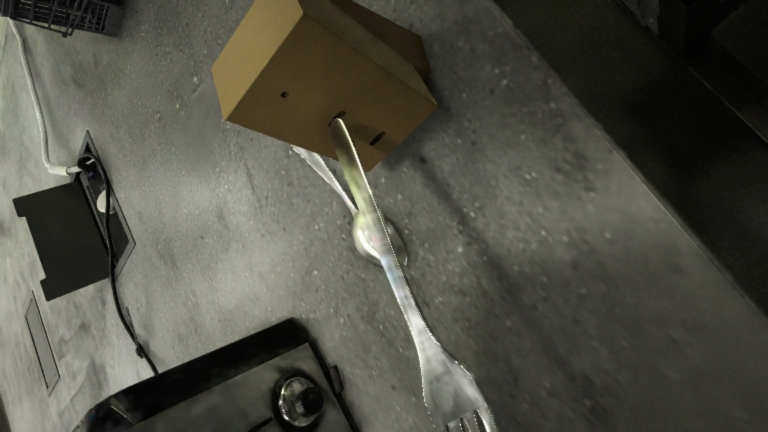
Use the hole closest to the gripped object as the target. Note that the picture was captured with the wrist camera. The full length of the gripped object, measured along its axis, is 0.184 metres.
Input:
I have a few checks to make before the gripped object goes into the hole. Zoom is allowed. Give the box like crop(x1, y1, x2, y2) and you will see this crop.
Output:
crop(270, 70, 400, 200)
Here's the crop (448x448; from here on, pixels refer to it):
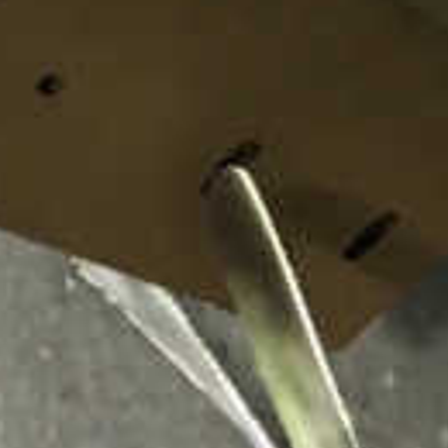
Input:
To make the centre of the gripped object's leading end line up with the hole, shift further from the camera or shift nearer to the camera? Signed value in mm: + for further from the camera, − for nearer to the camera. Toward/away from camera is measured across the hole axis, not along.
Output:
+7.9
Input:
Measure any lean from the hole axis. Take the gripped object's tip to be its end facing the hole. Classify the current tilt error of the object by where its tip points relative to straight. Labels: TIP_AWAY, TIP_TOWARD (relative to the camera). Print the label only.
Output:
TIP_AWAY
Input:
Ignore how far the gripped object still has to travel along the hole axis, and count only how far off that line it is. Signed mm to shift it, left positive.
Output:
-2.1 mm
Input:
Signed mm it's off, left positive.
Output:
2.1 mm
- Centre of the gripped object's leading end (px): (218, 177)
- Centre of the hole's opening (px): (229, 169)
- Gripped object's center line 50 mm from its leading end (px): (317, 408)
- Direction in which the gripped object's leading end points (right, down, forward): [-0.33, -0.74, 0.58]
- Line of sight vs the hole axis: 46.7°
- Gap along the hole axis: 8.0 mm
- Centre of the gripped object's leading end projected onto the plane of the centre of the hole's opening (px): (202, 142)
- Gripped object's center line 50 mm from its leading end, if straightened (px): (331, 434)
